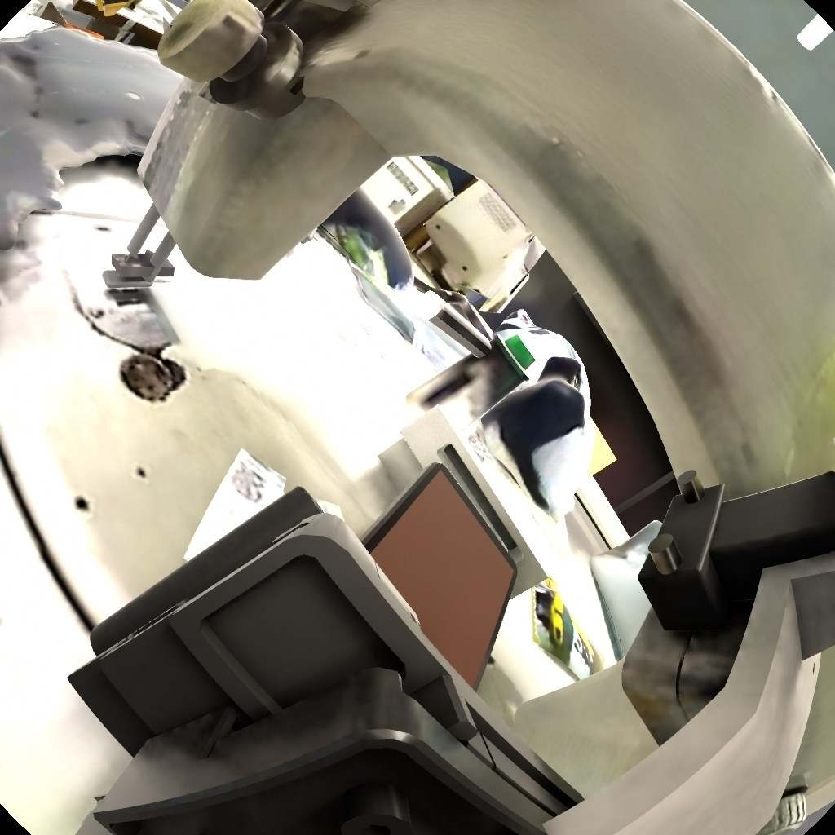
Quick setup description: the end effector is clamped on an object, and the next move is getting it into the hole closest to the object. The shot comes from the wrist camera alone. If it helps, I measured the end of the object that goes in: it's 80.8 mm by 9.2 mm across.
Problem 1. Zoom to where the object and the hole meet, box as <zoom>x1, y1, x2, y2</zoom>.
<zoom>370, 420, 610, 660</zoom>
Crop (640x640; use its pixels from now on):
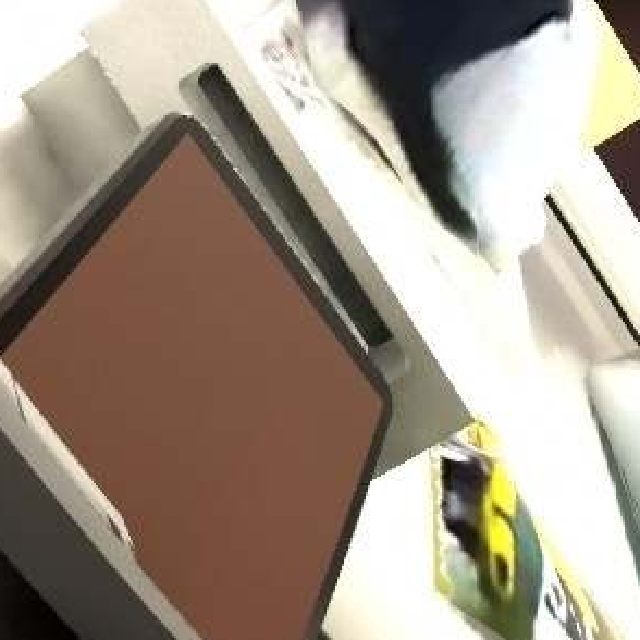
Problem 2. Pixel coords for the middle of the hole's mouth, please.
x=295, y=229
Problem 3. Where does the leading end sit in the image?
x=283, y=262
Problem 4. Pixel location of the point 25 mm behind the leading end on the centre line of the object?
x=246, y=332
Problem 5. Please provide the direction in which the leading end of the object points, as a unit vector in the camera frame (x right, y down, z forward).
[0.39, -0.31, 0.87]
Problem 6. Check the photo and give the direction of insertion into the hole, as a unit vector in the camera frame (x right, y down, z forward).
[0.21, 0.03, 0.98]
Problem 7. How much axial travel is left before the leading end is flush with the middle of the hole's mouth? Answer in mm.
Hard to tell when looking along the axis: probably 0 to 22 mm. A look from the side would settle it.
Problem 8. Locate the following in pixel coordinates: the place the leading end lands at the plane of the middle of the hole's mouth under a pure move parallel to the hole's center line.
x=287, y=248
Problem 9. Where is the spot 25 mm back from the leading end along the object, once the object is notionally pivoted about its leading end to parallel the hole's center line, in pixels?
x=274, y=293
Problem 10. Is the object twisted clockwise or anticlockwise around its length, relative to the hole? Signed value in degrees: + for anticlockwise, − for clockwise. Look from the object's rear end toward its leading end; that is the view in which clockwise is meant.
-0.7
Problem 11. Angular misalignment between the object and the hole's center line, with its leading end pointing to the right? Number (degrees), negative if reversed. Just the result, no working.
+11.8
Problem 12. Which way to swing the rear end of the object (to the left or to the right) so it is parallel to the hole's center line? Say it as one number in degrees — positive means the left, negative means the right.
-11.8
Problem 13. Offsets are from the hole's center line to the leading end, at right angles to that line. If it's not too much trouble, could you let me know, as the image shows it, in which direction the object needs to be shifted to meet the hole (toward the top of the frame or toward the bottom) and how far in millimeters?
Toward the top of the frame, 4 mm
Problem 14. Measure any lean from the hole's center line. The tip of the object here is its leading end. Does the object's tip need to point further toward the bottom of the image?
Yes
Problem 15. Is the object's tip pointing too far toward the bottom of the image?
No
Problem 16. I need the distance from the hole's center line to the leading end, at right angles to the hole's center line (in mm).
5
